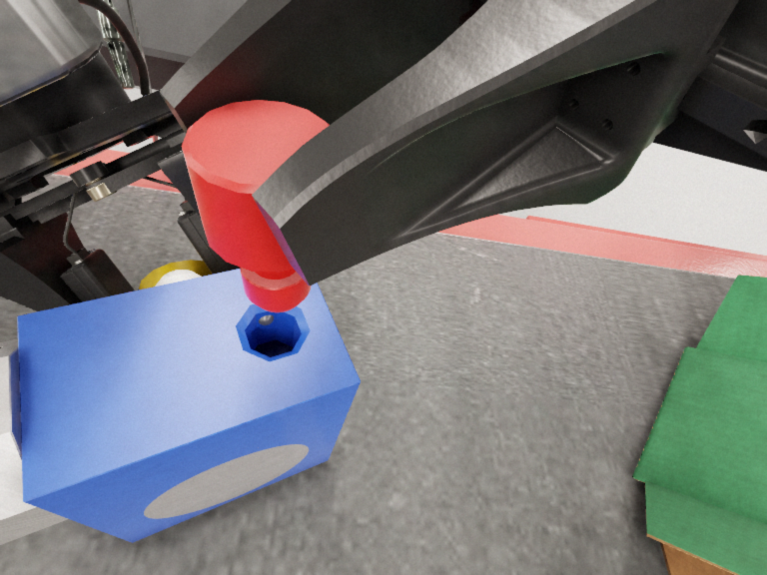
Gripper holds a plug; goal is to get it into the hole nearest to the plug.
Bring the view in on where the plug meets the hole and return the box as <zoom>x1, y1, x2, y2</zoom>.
<zoom>80, 100, 490, 510</zoom>
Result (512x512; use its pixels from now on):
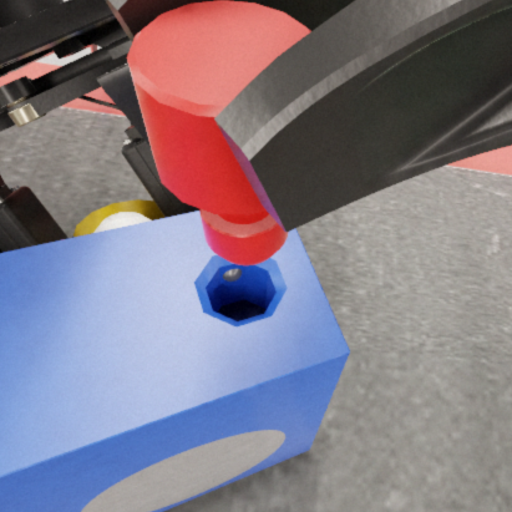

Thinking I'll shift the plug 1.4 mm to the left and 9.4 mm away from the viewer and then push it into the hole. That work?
No. Swing the plug's back end 4.0° to the right and 3.3° toward the viewer, pivoting on its bottom. Then make that move, and push it straight in.
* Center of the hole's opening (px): (241, 285)
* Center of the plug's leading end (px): (248, 241)
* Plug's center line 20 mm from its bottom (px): (241, 171)
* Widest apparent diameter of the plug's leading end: 69 px
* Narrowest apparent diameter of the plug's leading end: 54 px
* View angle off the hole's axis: 28.8°

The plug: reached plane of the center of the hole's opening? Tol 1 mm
No
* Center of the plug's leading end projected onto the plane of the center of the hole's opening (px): (246, 318)
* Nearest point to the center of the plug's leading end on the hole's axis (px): (241, 203)
